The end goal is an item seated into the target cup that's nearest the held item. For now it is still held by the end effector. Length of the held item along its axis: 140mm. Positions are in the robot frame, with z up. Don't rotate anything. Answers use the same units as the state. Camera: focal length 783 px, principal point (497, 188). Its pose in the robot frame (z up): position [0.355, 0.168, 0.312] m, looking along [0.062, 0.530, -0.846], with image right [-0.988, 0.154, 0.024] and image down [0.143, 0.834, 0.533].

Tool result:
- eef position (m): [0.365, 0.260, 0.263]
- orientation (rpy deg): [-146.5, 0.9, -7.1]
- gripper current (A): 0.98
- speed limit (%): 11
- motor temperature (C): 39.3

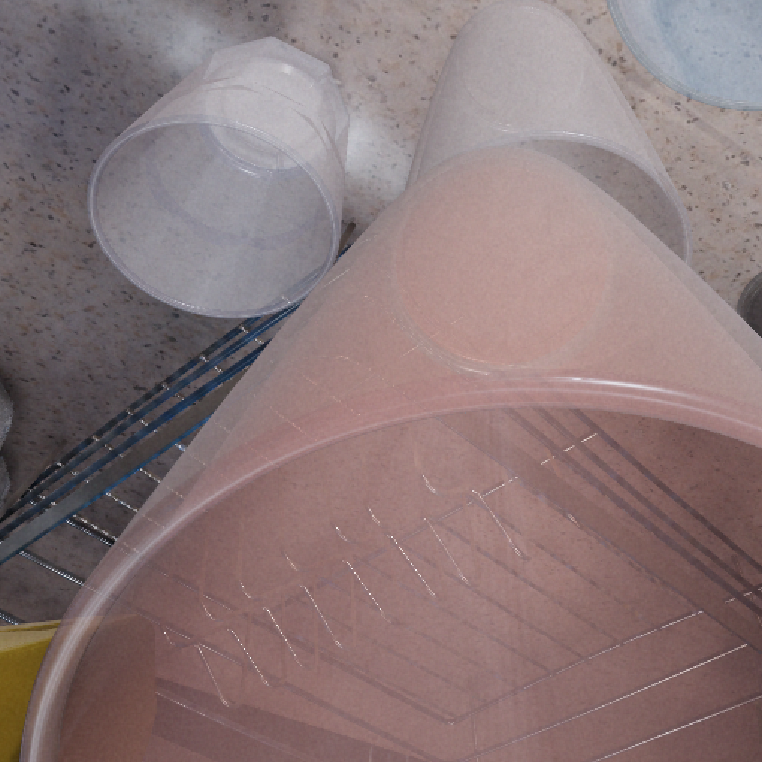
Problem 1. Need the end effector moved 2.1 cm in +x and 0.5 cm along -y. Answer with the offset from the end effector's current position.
[0.021, -0.005, 0.000]
